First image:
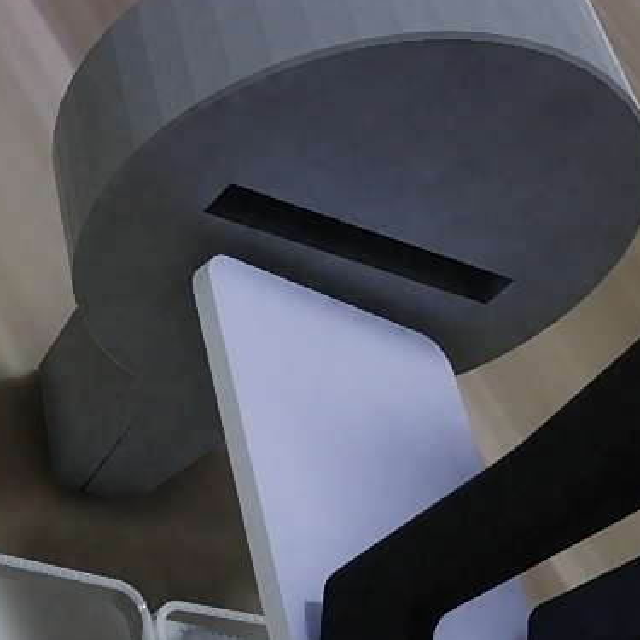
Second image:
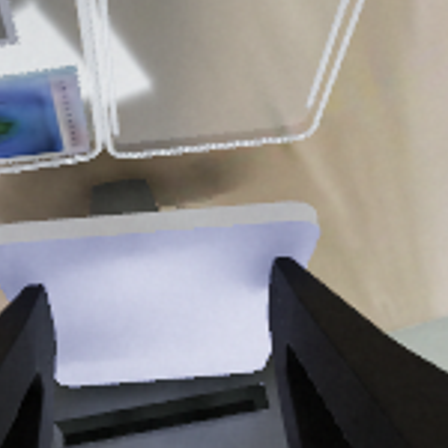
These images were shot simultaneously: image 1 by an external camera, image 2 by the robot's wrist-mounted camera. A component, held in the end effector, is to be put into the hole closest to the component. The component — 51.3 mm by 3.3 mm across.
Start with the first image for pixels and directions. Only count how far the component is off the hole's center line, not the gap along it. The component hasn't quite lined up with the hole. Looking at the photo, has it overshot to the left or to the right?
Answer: It has overshot to the left.
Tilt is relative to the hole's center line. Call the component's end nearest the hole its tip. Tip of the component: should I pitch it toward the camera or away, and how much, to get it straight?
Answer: Away, 2.2°
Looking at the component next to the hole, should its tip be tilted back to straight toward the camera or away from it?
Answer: Its tip should be tilted back away from the camera.
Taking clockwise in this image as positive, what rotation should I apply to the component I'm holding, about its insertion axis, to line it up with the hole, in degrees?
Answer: -6.3°
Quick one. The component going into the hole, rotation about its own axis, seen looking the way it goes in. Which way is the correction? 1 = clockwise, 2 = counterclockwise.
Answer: 2
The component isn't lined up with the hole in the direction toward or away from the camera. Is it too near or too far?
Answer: Too far
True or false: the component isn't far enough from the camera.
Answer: False
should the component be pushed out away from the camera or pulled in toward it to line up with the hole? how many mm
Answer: pulled in toward the camera, 5 mm
